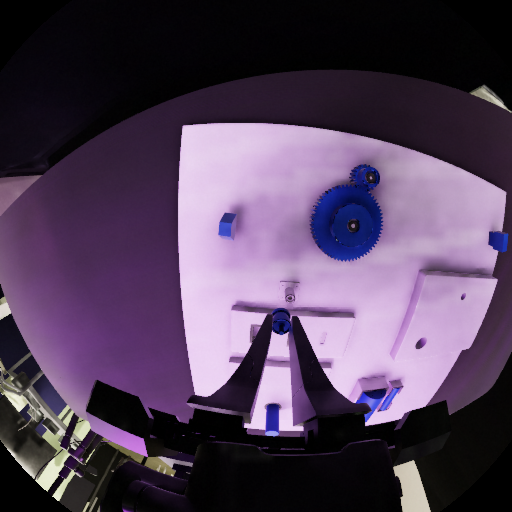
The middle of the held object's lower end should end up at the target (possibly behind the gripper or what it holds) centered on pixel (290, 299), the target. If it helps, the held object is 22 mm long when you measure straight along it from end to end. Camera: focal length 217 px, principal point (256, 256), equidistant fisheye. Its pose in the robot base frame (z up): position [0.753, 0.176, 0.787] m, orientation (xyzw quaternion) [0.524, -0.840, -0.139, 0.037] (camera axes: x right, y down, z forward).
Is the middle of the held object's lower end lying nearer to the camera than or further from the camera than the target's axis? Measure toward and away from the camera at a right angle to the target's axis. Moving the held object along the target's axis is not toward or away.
Further
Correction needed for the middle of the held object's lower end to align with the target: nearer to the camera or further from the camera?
Nearer
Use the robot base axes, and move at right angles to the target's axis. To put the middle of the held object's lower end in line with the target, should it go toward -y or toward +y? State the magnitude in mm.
9 mm -y
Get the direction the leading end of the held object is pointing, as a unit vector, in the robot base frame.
[0.01, 0.01, -1.00]
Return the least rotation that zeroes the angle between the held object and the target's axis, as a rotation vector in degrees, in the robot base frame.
[-1, 1, 0]
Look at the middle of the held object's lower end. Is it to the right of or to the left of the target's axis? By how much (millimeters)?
9 mm left
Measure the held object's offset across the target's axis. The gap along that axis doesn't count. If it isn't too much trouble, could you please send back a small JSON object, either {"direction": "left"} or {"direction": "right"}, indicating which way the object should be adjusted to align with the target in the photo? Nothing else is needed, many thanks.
{"direction": "right"}
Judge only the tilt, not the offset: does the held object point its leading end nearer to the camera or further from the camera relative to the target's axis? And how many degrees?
0.5 degrees nearer
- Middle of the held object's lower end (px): (280, 315)
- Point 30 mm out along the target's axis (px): (292, 318)
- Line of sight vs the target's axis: 27.5 degrees
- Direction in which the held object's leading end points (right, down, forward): [0.07, -0.28, 0.96]
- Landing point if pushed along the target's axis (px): (280, 303)
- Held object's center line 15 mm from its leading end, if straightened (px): (280, 327)
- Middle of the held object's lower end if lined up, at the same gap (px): (291, 311)
